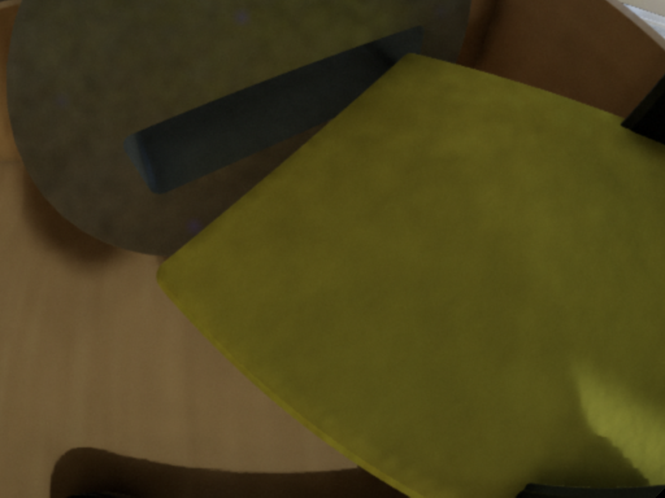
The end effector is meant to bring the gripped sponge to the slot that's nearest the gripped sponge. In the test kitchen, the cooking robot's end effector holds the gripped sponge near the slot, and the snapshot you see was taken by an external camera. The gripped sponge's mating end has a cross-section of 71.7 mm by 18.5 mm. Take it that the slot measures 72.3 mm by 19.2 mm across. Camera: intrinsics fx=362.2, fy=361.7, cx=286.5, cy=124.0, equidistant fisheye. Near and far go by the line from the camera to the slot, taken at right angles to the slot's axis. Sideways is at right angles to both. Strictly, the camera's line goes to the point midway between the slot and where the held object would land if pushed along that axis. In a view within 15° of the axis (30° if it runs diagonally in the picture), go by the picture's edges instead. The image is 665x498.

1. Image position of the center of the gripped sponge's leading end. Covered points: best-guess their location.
x=318, y=165
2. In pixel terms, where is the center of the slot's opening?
x=298, y=103
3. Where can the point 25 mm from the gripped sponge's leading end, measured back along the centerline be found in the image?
x=439, y=222
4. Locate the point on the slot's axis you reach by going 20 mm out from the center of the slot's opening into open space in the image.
x=352, y=168
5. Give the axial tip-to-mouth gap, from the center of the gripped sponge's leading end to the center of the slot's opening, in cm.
1.51 cm
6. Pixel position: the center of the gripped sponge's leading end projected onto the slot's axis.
x=337, y=150
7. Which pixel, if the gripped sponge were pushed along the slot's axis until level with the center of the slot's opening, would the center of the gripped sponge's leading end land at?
x=281, y=117
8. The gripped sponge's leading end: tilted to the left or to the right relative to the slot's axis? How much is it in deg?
left, 23°
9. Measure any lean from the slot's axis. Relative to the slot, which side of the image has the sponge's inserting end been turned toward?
Left
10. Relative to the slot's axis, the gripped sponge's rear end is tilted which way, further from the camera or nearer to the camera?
nearer
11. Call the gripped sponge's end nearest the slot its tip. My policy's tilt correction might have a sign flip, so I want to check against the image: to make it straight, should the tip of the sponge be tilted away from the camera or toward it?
The tip should be tilted toward the camera.
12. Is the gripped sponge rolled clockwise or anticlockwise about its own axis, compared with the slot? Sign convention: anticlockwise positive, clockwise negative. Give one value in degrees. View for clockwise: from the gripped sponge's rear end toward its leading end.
-1
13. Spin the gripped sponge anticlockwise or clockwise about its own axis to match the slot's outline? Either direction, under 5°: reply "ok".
ok
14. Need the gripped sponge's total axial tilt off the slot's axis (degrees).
23°
